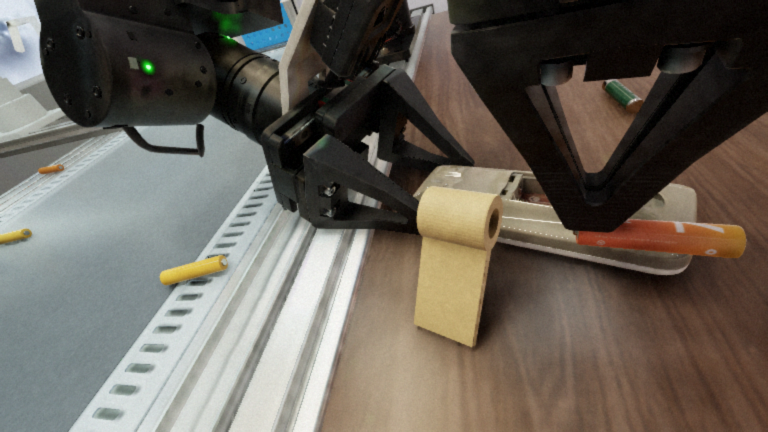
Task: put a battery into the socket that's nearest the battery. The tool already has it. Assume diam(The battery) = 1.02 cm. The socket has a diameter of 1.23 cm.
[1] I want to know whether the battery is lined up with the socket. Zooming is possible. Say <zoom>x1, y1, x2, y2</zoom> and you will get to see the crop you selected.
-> <zoom>420, 60, 740, 380</zoom>
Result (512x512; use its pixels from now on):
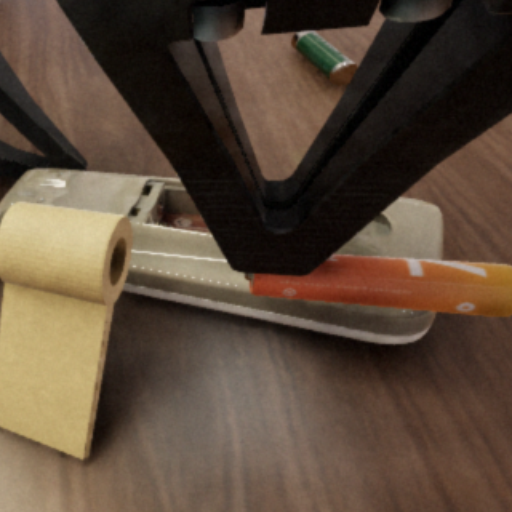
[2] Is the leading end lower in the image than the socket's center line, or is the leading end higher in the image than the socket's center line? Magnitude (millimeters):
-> 2.8 mm higher
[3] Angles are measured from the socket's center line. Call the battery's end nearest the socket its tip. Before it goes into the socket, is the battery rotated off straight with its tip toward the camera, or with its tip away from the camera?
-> It's rotated with its tip toward the camera.
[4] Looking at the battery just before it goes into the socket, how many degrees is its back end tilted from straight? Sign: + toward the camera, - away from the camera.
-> -10°
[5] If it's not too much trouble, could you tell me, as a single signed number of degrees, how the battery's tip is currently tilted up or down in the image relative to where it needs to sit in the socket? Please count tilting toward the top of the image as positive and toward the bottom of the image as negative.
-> -6°
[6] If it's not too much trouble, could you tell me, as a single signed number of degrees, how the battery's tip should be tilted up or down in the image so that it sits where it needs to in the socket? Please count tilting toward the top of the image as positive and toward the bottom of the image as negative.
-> +6°
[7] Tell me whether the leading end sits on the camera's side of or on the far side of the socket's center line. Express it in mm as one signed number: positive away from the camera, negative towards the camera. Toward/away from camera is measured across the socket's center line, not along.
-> 2.4
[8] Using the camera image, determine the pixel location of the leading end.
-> (245, 271)
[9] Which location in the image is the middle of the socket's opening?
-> (118, 261)
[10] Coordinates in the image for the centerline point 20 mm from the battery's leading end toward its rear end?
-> (354, 279)
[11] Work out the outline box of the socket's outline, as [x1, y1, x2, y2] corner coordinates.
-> [109, 236, 126, 285]
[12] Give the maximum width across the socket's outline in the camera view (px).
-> 50
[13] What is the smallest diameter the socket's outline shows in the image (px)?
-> 14
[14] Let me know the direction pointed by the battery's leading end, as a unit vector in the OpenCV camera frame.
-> [-0.91, -0.07, 0.40]
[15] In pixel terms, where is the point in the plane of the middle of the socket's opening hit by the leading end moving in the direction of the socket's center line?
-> (122, 250)
